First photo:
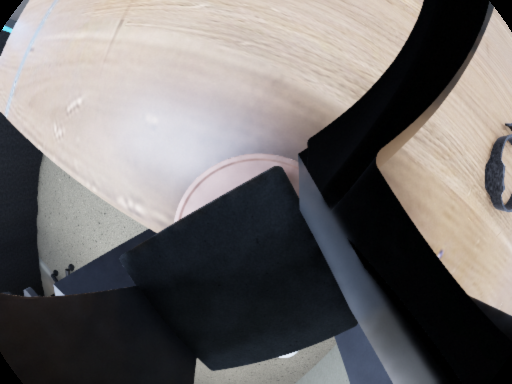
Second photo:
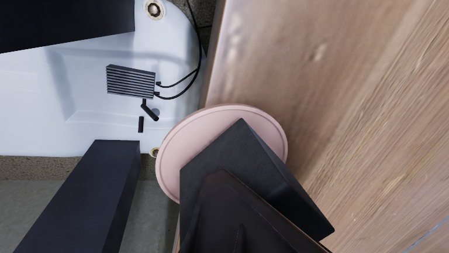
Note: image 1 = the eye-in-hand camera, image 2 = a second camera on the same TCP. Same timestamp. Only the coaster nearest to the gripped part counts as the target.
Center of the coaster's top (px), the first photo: [258, 246]
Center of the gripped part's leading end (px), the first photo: [252, 239]
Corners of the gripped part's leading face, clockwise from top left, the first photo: [182, 217], [275, 165], [323, 256], [234, 297]
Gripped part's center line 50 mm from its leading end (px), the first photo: [236, 300]
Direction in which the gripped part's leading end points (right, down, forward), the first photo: [0.07, -0.12, 0.99]
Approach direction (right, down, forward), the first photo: [0.06, -0.13, 0.99]
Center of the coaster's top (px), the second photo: [225, 166]
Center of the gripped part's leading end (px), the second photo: [234, 165]
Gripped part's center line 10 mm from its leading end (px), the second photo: [239, 175]
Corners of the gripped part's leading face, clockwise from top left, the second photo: [178, 169], [241, 116], [283, 161], [230, 201]
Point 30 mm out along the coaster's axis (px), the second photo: [237, 201]
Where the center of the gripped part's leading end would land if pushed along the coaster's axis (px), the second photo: [233, 161]
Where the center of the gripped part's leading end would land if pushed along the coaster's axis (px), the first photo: [253, 236]

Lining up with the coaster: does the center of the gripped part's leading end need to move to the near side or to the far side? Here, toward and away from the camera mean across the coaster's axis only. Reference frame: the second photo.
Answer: Far side

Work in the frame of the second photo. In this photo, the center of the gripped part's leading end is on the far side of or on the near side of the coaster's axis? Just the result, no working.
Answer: Near side

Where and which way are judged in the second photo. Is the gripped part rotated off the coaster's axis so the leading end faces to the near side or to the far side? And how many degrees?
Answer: Far side, 1 deg

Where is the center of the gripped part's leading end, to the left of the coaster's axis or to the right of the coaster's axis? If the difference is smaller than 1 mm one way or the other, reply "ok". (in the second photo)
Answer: Right

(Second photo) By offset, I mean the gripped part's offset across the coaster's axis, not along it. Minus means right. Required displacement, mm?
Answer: 6.2 mm
